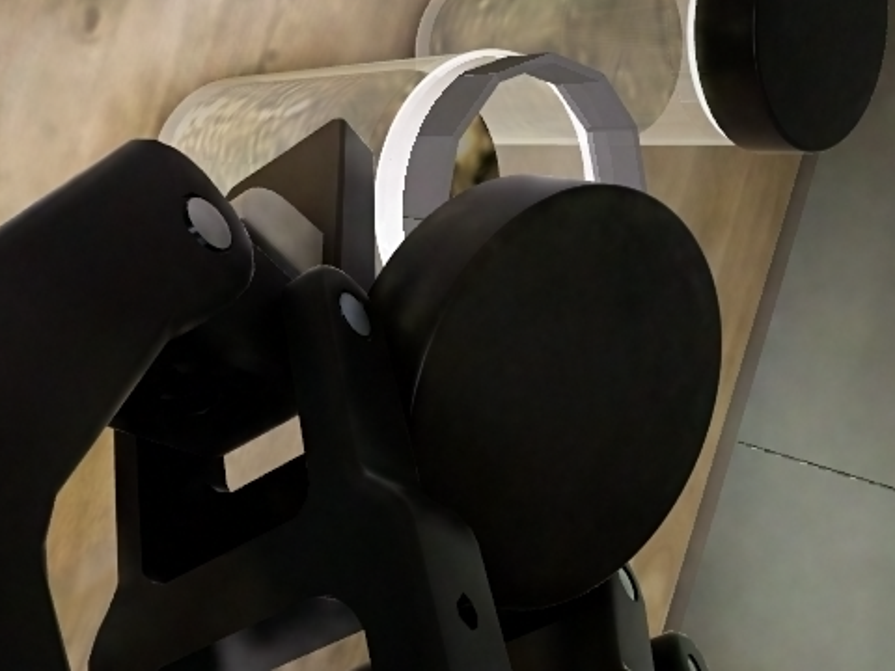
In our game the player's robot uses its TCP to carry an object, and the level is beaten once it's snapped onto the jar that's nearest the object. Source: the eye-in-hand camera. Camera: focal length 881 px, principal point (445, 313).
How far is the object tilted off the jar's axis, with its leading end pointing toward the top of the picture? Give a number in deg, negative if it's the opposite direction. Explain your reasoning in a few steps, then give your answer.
Leading end at (512, 375)
10 mm back along its center line: (567, 397)
If it were straight, that would be at (570, 393)
The difference has a component of 4.2 px toward the bottom of the picture
At about 8.48 px/mm, that's 4.2 / 8.48 = 0.5 mm
Its rear end leans asin(0.5 / 10) = 3° that way, so its leading end points toward the top of the picture
So: 3
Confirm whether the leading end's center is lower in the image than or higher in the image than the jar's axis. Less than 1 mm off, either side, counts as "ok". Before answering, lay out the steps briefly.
Leading end at (512, 375), jar at (554, 207)
Gap along the axis ≈ 15.4 mm
Pushed straight on, it lands at (437, 353)
Its miss has a component of 164.2 px toward the bottom of the picture
Scale that way ≈ 6.89 px/mm
Offset = 164.2 / 6.89 = 23.8 mm
So: Lower
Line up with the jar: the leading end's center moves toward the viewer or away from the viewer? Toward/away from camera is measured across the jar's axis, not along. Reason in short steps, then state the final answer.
Leading end at (512, 375), jar at (554, 207)
Gap along the axis ≈ 15.4 mm
Pushed straight on, it lands at (437, 353)
Its miss has a component of 88.5 px toward the viewer
Scale that way ≈ 5.09 px/mm
Offset = 88.5 / 5.09 = 17.4 mm
So: Away
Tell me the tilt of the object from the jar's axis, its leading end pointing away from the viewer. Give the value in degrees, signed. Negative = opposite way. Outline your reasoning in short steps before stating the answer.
If it were straight, the object would be seen about 45° from end-on
It's seen about 44° from end-on
Its rear end leans 45 - 44 = 1° toward the viewer, so its leading end points away from the viewer
So: 1
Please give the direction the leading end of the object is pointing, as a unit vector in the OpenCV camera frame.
[-0.59, -0.20, 0.78]
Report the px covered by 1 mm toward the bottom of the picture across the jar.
6.7
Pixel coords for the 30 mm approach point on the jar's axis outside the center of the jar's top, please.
(726, 220)
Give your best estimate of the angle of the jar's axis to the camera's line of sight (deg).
45°
